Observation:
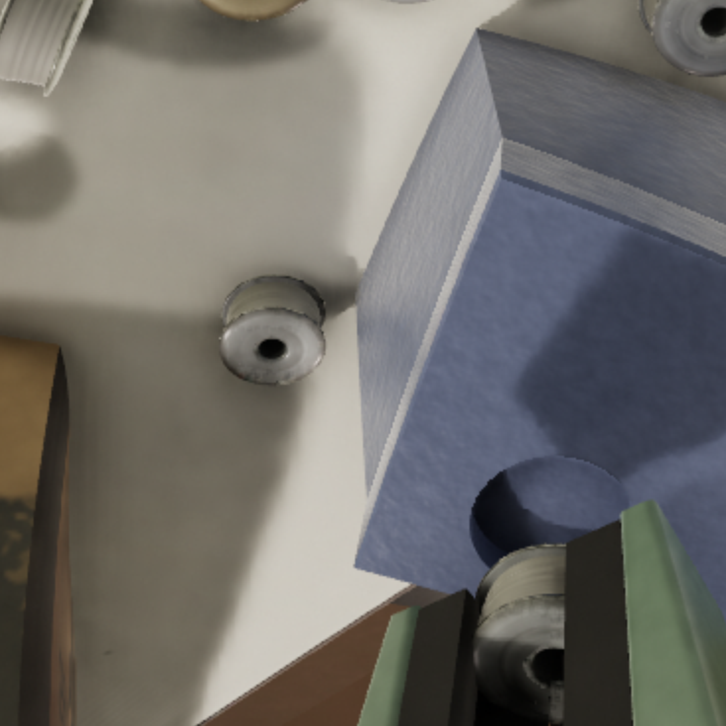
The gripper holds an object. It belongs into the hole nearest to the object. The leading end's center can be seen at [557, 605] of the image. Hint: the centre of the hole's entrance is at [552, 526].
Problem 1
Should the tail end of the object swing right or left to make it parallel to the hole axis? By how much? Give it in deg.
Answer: 4° right

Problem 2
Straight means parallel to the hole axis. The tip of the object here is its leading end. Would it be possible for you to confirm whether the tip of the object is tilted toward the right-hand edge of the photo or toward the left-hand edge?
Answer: It is tilted toward the right-hand edge.

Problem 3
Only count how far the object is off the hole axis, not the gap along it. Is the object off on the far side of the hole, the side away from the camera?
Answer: No

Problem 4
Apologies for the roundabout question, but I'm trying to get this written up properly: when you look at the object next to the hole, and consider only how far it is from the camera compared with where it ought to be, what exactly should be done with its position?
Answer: Move it farther from the camera

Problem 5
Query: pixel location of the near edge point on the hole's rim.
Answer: [547, 456]

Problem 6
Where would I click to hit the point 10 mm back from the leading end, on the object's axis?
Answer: [555, 657]

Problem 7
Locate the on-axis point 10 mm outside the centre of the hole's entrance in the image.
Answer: [555, 567]

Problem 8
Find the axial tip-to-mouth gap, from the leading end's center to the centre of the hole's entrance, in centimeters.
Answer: 2.0

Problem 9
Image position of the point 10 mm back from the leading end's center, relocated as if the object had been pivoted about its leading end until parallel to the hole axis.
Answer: [560, 657]

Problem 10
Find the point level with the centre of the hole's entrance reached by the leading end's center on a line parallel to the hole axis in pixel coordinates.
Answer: [551, 516]
